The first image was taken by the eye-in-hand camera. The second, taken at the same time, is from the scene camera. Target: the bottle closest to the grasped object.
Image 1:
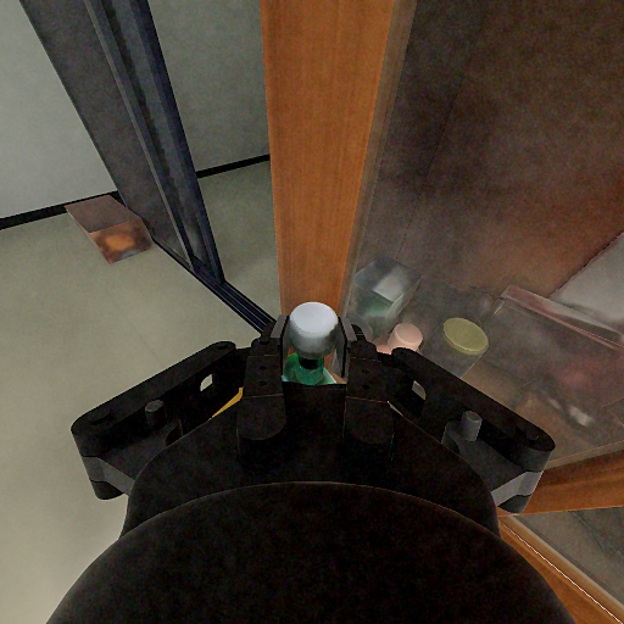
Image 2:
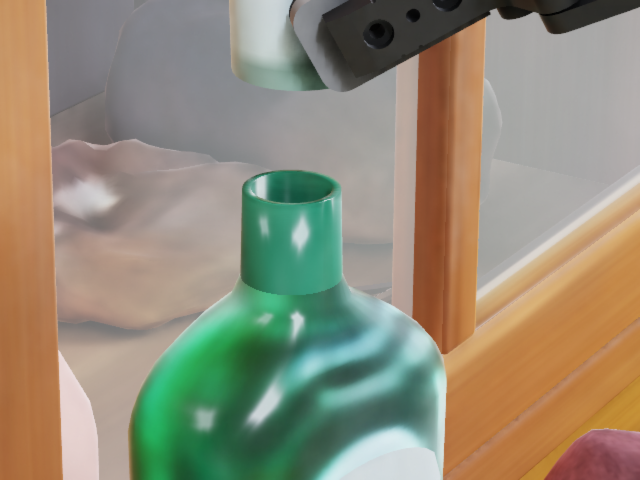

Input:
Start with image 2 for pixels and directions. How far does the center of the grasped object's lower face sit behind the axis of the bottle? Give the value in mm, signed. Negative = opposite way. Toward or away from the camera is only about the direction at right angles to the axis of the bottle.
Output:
+1

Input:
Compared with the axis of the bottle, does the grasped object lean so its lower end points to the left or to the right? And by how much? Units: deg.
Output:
Right, 1.4 degrees

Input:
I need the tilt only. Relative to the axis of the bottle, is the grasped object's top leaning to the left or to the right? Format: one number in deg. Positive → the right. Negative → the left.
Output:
-1.4

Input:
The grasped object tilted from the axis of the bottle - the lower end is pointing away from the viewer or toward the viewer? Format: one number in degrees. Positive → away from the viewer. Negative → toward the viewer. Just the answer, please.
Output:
+1.2

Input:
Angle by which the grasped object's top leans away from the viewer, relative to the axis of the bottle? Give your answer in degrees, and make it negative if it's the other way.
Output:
-1.2
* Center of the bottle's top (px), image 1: [310, 359]
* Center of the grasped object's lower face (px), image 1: [312, 340]
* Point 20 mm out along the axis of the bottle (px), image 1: [311, 344]
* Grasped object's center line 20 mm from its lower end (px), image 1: [313, 321]
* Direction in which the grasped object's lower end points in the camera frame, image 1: [-0.03, 0.69, 0.72]
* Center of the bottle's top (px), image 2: [291, 187]
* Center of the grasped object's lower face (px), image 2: [302, 65]
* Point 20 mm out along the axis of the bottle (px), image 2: [292, 102]
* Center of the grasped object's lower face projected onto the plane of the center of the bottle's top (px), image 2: [302, 186]
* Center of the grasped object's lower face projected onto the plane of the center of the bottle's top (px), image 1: [310, 361]
